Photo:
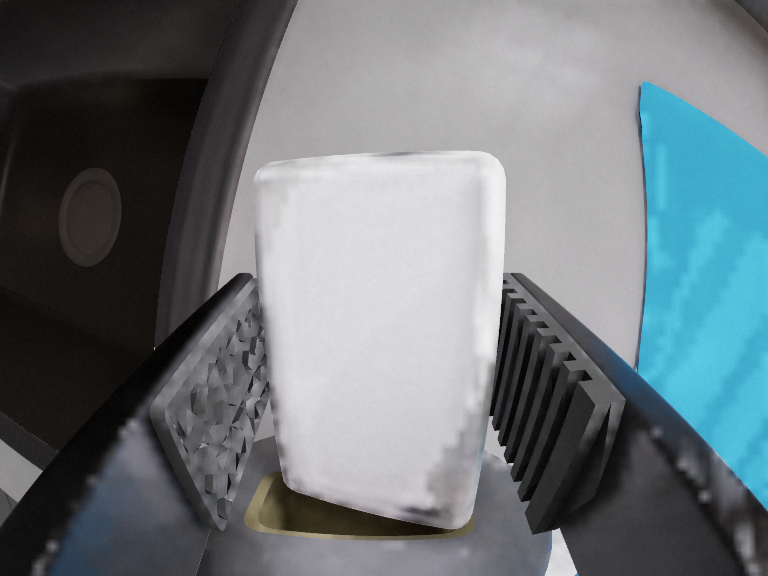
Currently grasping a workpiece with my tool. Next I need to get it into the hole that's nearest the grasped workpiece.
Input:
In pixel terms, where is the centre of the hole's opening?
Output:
x=358, y=504

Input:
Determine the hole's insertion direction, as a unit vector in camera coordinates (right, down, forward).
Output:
[-0.01, 1.00, 0.09]

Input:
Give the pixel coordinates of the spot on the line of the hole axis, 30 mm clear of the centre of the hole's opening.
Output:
x=356, y=387

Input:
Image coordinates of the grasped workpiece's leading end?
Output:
x=380, y=493

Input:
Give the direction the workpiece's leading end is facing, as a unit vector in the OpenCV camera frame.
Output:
[0.00, 0.98, 0.20]

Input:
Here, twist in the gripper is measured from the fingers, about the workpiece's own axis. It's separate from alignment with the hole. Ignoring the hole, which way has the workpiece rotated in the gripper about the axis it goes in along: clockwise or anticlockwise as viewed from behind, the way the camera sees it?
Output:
clockwise

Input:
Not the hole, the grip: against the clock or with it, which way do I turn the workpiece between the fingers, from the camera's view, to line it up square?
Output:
against

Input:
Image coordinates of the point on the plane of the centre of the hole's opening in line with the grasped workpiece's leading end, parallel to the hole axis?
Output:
x=380, y=504

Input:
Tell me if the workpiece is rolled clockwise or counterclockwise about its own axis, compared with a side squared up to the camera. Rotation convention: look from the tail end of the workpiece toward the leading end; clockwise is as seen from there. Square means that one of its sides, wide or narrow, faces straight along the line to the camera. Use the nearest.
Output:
Clockwise

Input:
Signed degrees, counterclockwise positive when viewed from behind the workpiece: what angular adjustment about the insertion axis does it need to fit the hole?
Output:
+18

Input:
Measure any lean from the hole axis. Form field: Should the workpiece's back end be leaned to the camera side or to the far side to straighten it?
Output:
The back end should be leaned 6° to the far side.

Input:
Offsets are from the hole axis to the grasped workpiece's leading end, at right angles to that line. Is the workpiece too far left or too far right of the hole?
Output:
right

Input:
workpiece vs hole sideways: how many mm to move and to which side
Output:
4.9 mm, left

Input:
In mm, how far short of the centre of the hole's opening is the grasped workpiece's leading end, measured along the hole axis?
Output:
3.5 mm

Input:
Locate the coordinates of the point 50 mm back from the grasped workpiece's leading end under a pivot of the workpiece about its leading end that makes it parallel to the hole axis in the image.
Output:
x=381, y=267
